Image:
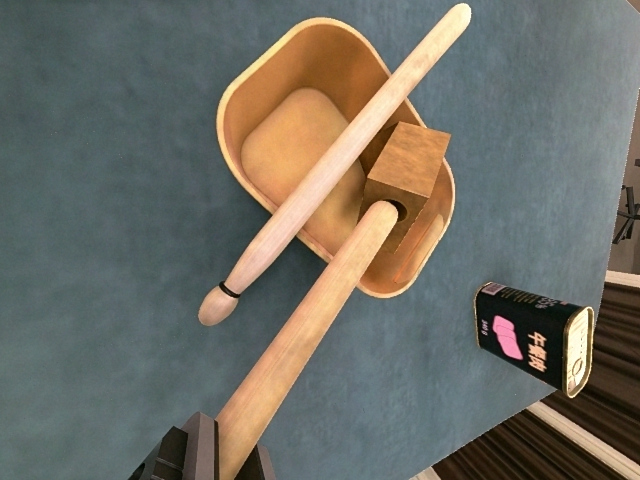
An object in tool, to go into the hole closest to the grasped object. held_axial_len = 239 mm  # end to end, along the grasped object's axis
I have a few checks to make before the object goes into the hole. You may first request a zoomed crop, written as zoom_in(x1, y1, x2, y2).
zoom_in(310, 190, 440, 320)
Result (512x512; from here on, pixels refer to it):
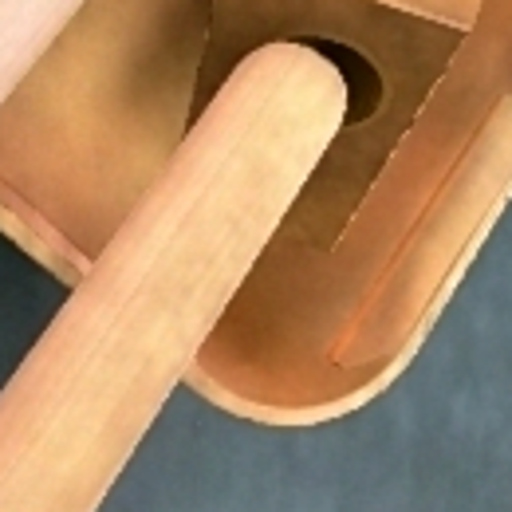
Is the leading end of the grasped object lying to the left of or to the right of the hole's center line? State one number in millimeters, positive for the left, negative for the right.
2.6
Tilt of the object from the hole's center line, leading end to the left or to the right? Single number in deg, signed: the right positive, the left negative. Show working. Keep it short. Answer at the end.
Leading end at (301, 76)
50 mm back along its center line: (104, 365)
If it were straight, that would be at (153, 394)
The difference has a component of 56.4 px to the left
At about 9.24 px/mm, that's 56.4 / 9.24 = 6.1 mm
Its tail end leans asin(6.1 / 50) = 7° that way, so its leading end points to the right
Answer: 7
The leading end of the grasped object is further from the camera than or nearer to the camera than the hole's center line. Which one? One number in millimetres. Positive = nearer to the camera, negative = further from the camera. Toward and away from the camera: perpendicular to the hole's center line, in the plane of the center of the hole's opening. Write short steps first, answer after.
Leading end at (301, 76), hole at (318, 84)
Gap along the axis ≈ 3.0 mm
Pushed straight in, it lands at (308, 61)
Its miss has a component of 17.4 px nearer to the camera
Scale that way ≈ 5.02 px/mm
Offset = 17.4 / 5.02 = 3.5 mm
Answer: 3.5
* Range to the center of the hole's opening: 12.3 cm
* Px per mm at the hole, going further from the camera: 4.9
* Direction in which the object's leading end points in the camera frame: [0.57, -0.70, 0.42]
